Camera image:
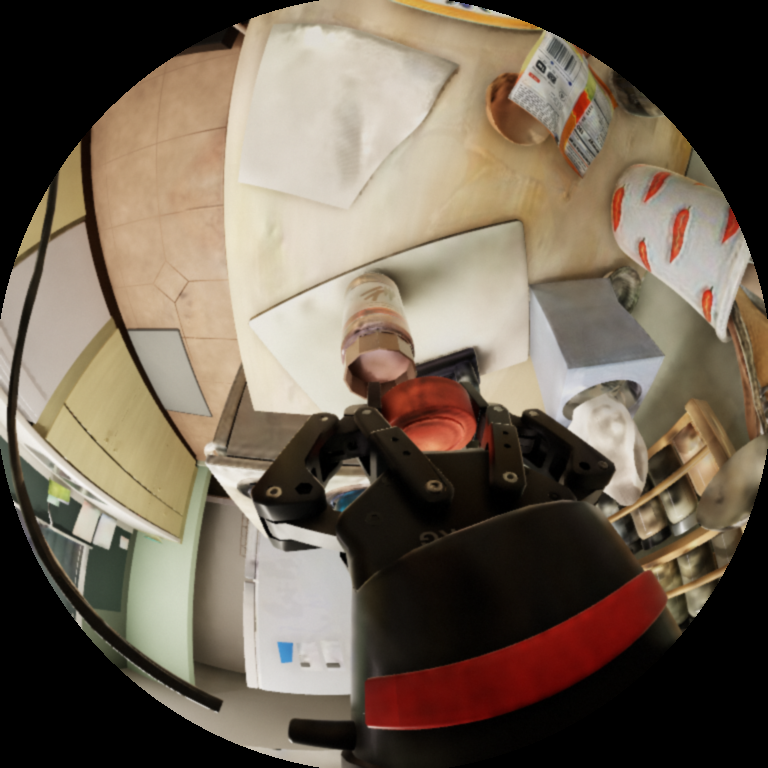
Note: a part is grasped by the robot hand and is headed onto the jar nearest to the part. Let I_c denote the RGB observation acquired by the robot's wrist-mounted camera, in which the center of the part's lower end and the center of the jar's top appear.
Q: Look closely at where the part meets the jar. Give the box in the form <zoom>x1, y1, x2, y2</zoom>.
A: <zoom>290, 290, 520, 520</zoom>
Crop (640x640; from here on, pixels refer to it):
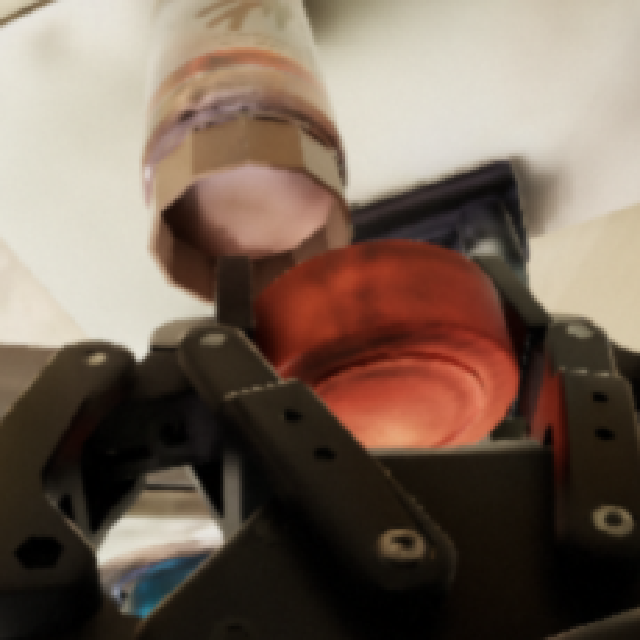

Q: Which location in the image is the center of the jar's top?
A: (251, 241)

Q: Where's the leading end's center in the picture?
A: (371, 335)

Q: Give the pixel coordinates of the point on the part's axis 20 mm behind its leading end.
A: (386, 414)

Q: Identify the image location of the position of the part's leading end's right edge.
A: (498, 314)

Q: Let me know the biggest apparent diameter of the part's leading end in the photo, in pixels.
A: 262 px

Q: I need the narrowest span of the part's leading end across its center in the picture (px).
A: 165 px

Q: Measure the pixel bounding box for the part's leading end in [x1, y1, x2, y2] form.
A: [240, 239, 498, 408]

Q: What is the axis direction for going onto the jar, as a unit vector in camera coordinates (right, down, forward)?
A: [-0.09, -0.72, 0.69]

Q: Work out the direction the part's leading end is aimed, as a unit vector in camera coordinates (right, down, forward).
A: [-0.05, -0.70, 0.71]

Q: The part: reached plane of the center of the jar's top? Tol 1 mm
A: No

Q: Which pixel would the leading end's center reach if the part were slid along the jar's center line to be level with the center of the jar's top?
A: (348, 233)
